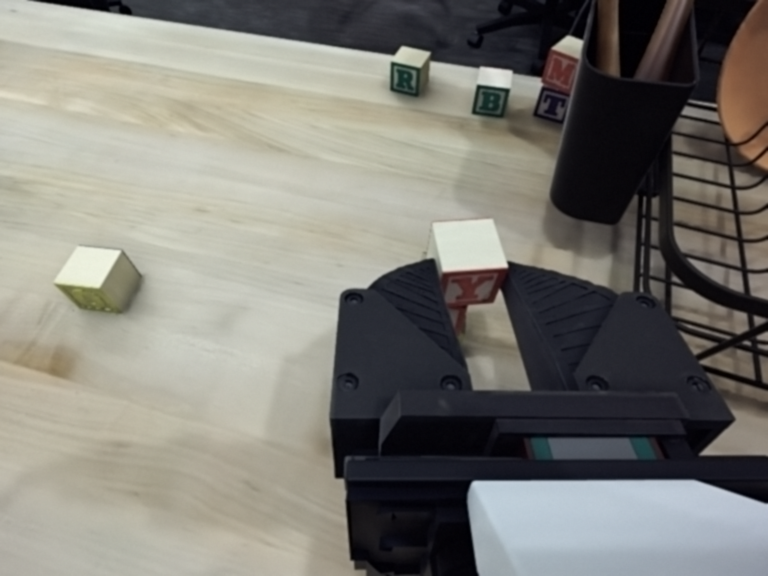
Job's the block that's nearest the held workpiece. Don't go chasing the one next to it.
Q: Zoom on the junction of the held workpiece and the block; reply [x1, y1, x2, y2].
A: [360, 190, 530, 360]
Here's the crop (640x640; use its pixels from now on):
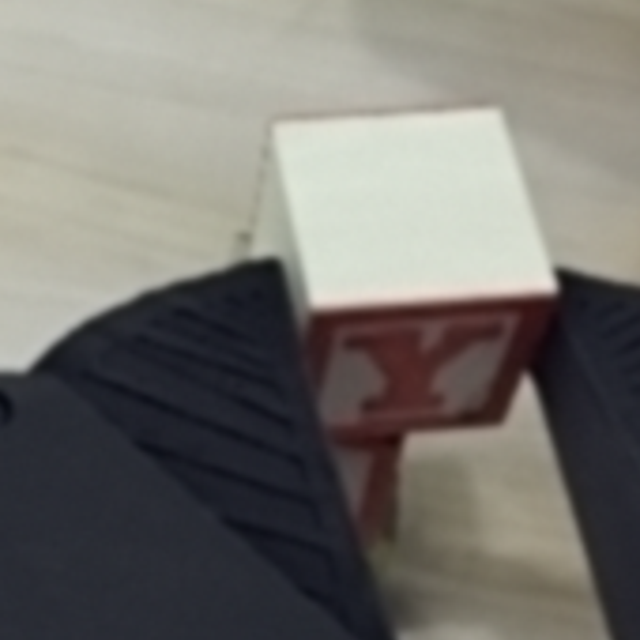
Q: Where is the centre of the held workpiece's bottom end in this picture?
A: [370, 340]
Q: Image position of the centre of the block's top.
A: [316, 334]
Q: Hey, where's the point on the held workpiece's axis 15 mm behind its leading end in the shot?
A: [389, 273]
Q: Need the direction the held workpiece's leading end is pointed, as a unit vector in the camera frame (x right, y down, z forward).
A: [-0.02, 0.56, 0.83]
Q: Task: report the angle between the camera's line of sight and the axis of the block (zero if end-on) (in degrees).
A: 36.7
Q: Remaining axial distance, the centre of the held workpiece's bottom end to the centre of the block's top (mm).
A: 4 mm
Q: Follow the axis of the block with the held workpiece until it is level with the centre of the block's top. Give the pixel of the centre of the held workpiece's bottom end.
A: [366, 358]
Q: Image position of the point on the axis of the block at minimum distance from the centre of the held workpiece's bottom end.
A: [319, 316]
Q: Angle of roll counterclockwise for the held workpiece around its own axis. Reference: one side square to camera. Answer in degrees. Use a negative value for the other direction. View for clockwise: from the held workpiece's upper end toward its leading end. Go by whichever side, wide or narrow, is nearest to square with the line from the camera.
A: 24.0
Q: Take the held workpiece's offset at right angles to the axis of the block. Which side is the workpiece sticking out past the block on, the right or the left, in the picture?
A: right
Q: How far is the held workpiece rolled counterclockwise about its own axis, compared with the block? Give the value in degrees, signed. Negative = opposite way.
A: 21.1
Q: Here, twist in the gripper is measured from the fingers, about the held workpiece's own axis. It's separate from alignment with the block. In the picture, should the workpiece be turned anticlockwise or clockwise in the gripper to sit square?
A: clockwise
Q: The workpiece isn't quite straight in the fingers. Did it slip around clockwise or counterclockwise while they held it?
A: It slipped around counterclockwise, 5.5 degrees.
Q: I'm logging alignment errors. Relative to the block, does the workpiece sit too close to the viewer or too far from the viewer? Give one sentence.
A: It sits too close to the viewer.
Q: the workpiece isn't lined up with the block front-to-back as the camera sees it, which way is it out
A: forward, toward the camera
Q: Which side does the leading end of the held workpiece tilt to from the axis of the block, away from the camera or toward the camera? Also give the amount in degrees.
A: 0.6° away
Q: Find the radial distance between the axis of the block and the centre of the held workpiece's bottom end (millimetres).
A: 8
